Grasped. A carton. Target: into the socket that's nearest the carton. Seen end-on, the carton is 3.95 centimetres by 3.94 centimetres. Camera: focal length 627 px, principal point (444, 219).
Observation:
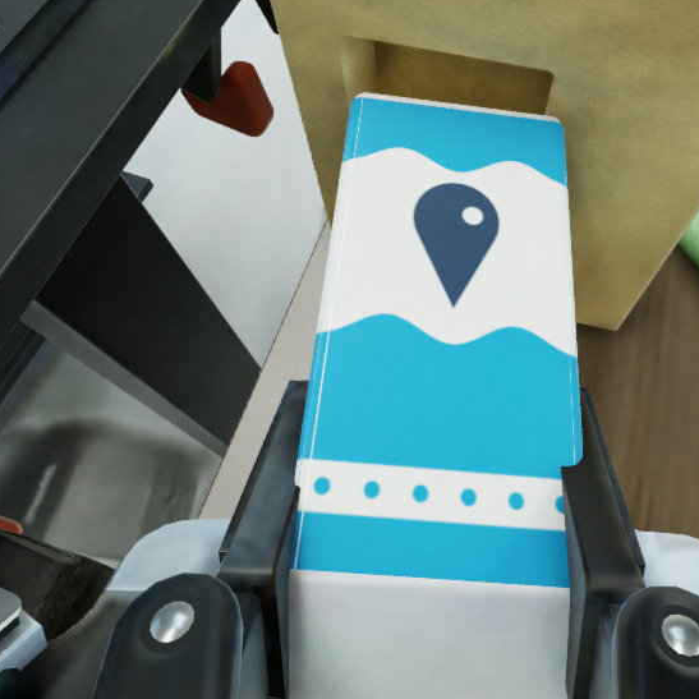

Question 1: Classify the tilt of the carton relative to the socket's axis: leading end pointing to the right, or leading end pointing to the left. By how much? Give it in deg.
Left, 9.8°

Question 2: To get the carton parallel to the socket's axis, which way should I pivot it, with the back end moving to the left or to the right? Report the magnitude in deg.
Left, 9.8°

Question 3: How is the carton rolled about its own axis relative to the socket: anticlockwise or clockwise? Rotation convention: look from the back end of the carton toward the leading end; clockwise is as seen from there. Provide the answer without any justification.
Clockwise

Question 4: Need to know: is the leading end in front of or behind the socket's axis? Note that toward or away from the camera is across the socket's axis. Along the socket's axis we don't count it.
Behind

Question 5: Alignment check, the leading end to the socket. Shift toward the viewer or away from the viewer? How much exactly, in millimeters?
Toward, 5.9 mm

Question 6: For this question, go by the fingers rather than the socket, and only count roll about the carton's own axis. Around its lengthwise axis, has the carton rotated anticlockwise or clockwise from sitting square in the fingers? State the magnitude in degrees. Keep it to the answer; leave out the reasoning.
Clockwise, 6.6°
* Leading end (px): (447, 160)
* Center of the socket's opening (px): (443, 126)
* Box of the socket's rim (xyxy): [336, 33, 559, 199]
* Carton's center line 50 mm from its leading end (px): (433, 402)
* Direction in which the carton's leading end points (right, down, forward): [0.05, -0.86, 0.50]
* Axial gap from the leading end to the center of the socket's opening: 3.6 mm
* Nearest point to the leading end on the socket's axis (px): (439, 140)
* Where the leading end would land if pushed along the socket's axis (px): (450, 147)
